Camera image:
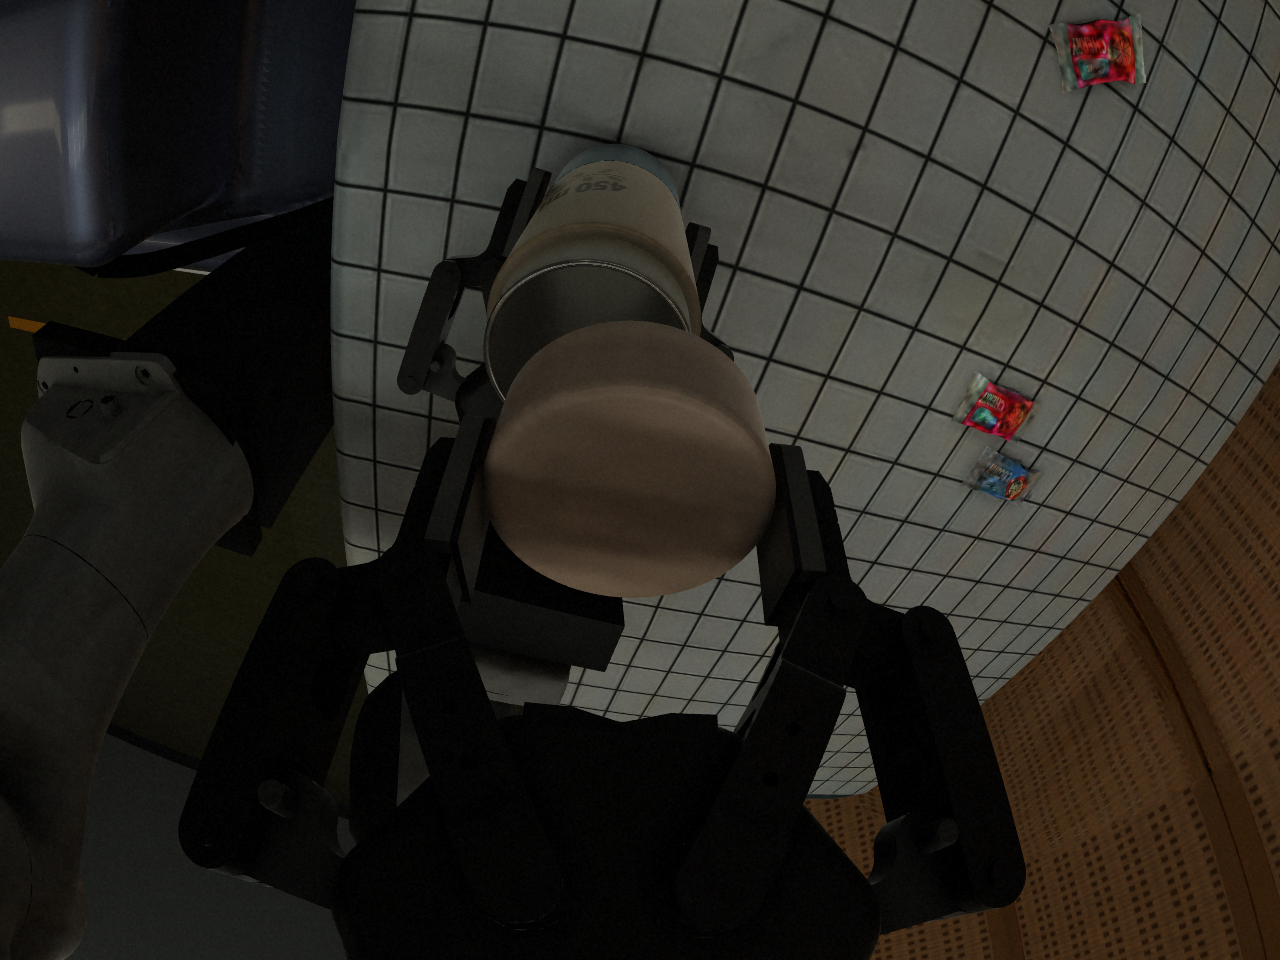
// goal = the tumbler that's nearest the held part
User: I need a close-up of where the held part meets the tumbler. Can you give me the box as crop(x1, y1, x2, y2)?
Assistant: crop(370, 150, 850, 630)
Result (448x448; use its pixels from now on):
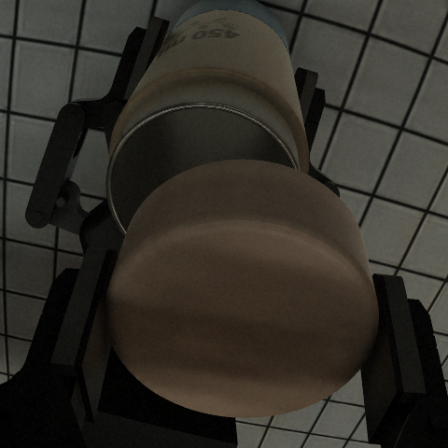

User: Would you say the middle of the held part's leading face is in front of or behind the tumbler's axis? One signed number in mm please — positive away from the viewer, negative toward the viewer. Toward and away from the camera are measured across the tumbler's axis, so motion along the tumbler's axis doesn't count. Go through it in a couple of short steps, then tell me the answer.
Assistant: Leading end at x=244, y=267, tumbler at x=202, y=195
Gap along the axis ≈ 21.6 mm
Pushed straight on, it lands at x=245, y=224
Its miss has a component of 24.1 px away from the viewer
Scale that way ≈ 2.99 px/mm
Offset = 24.1 / 2.99 = 8.1 mm
=> 8.1

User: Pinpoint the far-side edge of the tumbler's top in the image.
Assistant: x=197, y=275

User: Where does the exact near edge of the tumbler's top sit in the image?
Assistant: x=209, y=101

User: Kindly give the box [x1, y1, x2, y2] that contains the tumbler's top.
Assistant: [104, 101, 302, 275]

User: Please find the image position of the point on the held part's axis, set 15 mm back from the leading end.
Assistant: x=242, y=305

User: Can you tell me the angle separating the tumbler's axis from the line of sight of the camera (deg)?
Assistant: 29

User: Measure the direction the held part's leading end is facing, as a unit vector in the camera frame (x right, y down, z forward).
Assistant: [0.02, -0.66, 0.75]

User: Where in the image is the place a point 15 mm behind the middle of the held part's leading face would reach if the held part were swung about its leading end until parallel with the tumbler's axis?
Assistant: x=242, y=304

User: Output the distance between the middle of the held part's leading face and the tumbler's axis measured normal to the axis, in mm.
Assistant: 15.3
